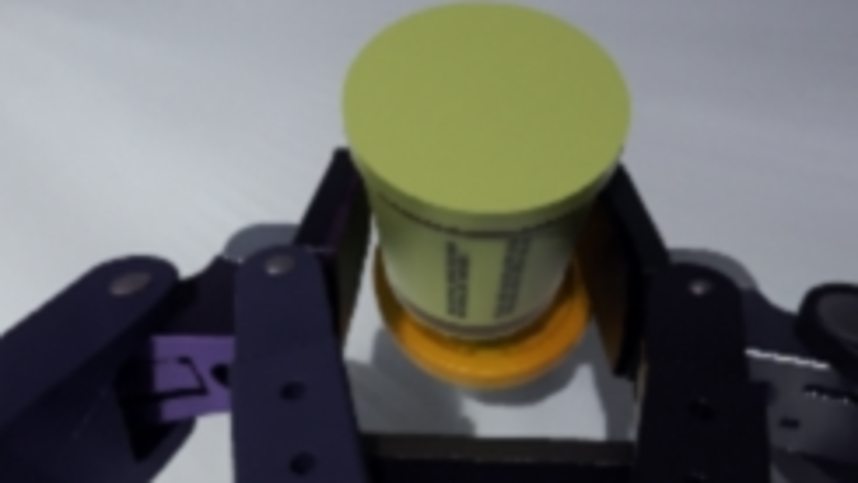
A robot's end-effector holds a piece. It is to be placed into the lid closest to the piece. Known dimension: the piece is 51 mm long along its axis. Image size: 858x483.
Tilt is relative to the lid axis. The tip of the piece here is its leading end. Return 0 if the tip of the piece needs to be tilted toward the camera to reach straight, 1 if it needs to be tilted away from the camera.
1

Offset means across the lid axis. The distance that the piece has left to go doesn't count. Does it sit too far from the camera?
No.

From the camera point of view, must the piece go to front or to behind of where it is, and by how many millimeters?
To behind, 3 mm

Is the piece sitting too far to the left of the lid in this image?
Yes
